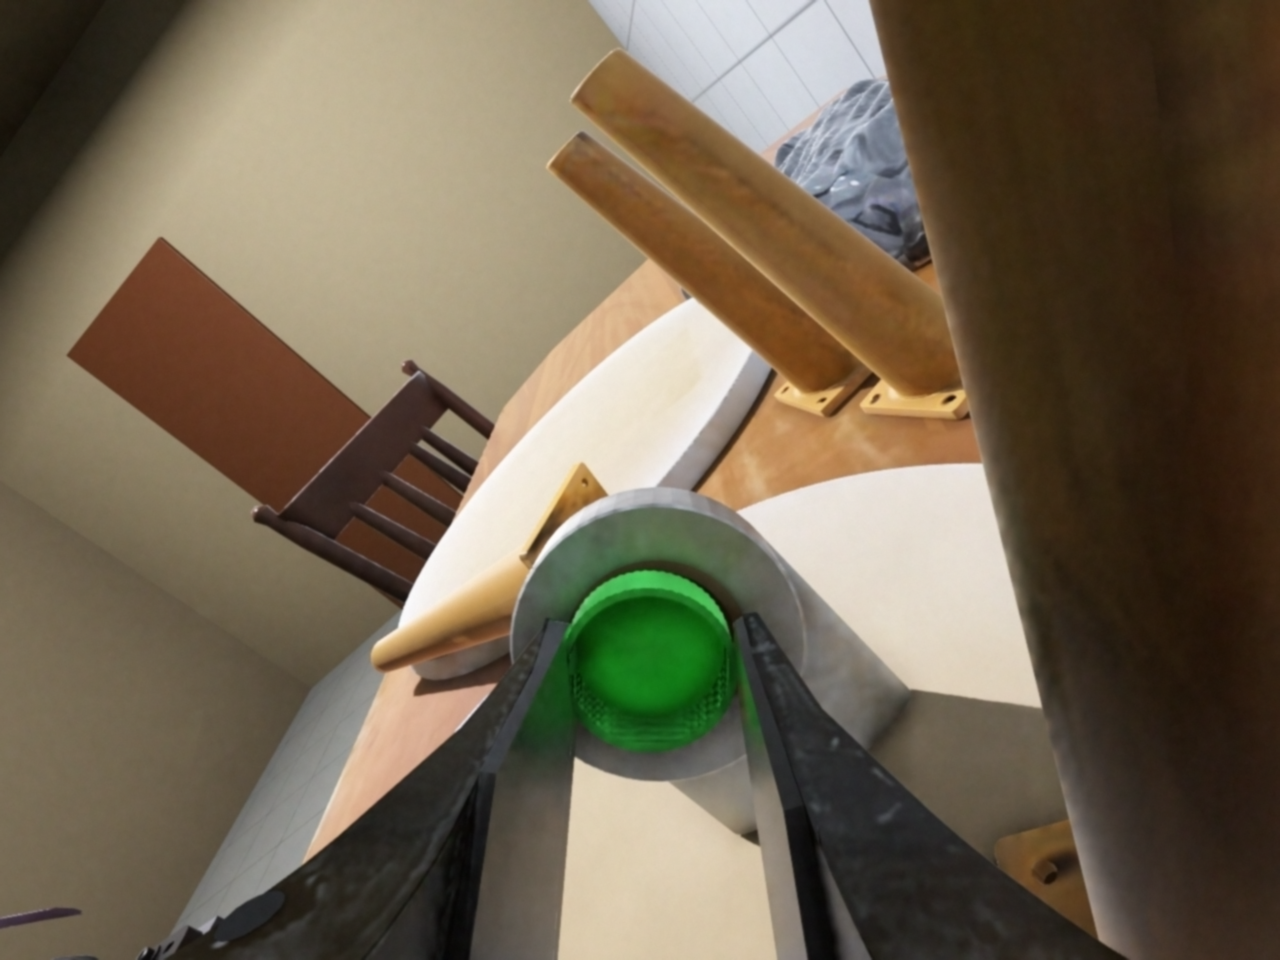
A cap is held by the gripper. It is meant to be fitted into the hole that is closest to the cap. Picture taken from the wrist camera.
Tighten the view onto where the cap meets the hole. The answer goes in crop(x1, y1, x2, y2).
crop(450, 500, 730, 780)
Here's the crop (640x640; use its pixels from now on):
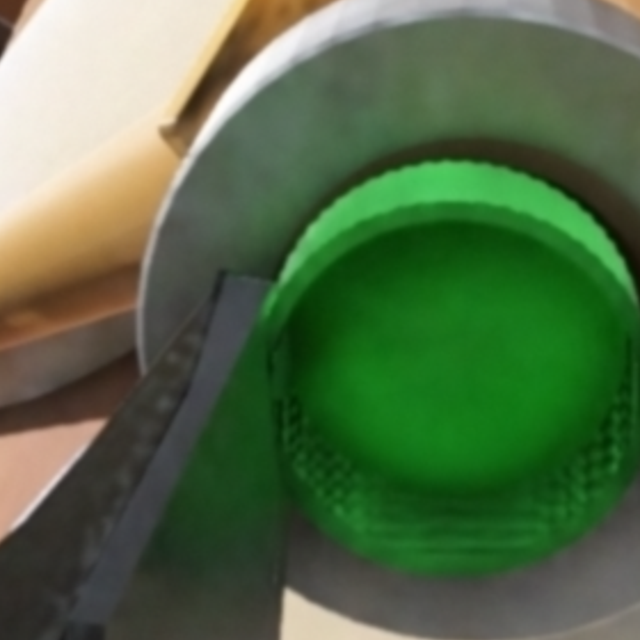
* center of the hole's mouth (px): (473, 341)
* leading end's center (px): (455, 330)
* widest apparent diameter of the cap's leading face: 367 px
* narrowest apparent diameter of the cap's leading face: 339 px
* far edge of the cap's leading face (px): (454, 497)
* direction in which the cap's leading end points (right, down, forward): [0.02, -0.20, 0.98]
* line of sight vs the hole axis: 24.3°
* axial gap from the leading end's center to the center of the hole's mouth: 3 mm
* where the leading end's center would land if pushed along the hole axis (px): (455, 315)
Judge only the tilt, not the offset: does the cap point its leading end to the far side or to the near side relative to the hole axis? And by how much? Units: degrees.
1.2° to the near side
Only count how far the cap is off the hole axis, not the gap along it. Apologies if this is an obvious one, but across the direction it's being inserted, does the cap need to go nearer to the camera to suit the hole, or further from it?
further
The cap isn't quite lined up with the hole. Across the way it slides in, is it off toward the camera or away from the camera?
toward
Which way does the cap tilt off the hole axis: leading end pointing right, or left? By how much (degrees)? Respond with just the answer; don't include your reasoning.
0.0°
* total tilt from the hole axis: 1.2°
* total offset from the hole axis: 3 mm
